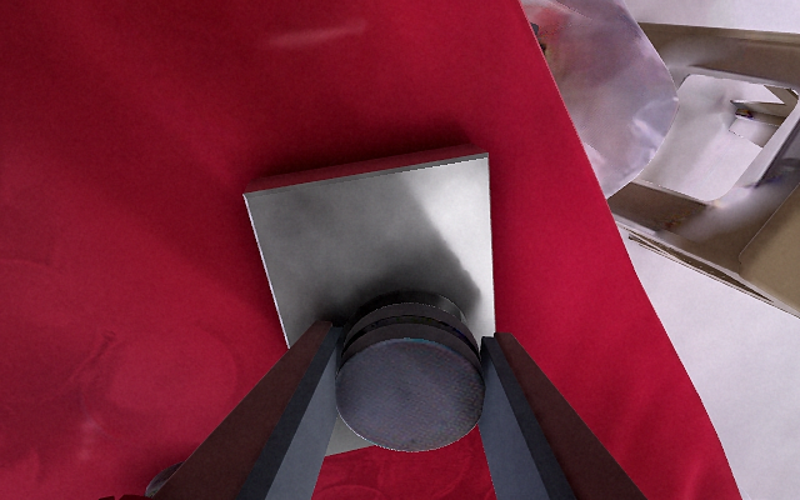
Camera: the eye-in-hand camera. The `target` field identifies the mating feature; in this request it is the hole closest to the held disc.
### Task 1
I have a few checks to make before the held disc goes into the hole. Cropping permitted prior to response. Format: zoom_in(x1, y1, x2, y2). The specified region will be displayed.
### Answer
zoom_in(310, 250, 530, 470)
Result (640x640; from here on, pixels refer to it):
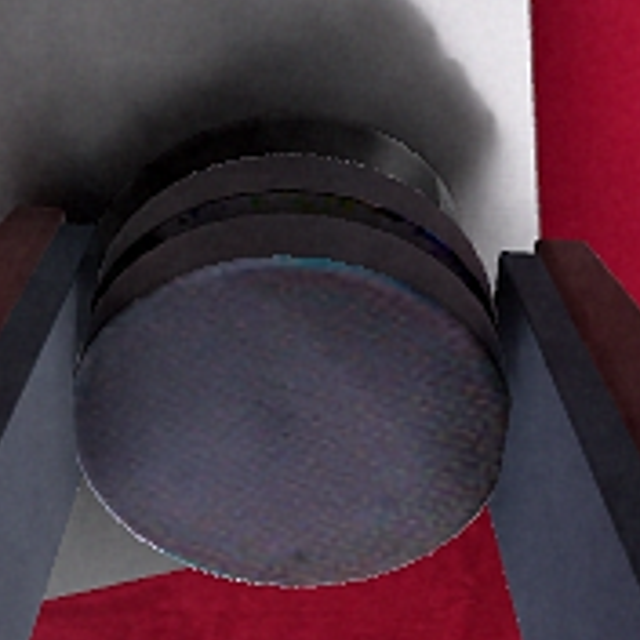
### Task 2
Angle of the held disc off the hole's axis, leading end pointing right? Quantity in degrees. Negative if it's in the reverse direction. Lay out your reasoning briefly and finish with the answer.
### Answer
Leading end at [292, 318]
10 mm back along its center line: [289, 407]
If it were straight, that would be at [317, 401]
The difference has a component of 27.9 px left
At about 13.21 px/mm, that's 27.9 / 13.21 = 2.1 mm
Its back end leans asin(2.1 / 10) = 12° that way, so its leading end points right
Answer: 12
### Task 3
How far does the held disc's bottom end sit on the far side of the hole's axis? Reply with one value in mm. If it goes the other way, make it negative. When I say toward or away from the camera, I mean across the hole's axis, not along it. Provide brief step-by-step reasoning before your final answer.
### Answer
Leading end at [292, 318], hole at [275, 285]
Gap along the axis ≈ 5.7 mm
Pushed straight in, it lands at [280, 277]
Its miss has a component of 6.0 px to the near side
Scale that way ≈ 9.28 px/mm
Offset = 6.0 / 9.28 = 0.6 mm
Answer: -0.6
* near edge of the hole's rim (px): [228, 122]
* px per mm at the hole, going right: 11.5
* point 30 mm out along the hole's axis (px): [354, 561]
